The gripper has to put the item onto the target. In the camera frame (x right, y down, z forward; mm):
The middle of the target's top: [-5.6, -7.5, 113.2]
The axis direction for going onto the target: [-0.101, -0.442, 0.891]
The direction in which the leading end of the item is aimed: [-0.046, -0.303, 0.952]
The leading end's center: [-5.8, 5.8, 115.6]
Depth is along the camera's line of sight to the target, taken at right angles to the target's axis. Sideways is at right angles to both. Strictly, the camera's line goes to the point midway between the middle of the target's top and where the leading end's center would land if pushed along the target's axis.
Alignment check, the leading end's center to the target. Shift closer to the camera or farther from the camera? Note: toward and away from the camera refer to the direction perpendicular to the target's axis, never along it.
closer

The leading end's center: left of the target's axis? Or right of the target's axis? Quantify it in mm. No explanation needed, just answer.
1.8 mm left

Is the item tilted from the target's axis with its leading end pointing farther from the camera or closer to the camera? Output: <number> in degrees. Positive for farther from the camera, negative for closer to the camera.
9

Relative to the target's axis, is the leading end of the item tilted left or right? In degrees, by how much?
2° right
